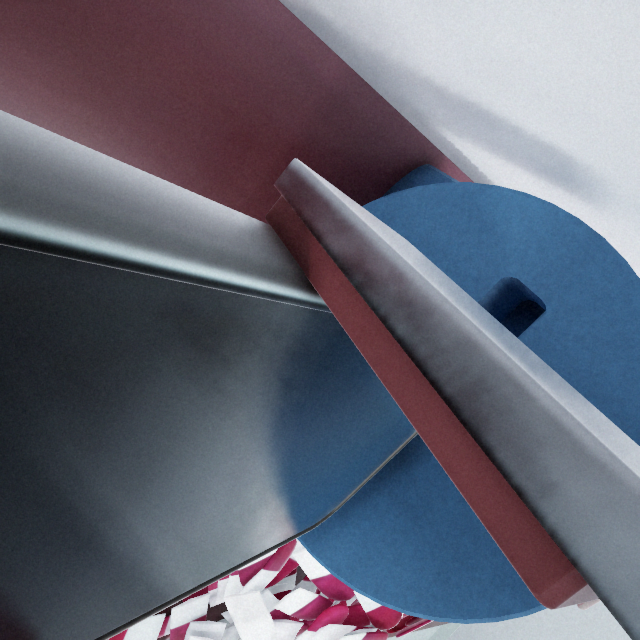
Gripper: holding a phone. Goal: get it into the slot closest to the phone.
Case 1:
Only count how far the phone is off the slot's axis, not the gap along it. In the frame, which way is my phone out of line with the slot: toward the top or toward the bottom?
bottom

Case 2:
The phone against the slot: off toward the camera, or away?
away

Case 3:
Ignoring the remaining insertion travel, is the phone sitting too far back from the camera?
Yes.

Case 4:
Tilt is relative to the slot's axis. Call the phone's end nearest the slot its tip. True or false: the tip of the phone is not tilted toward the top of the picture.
False
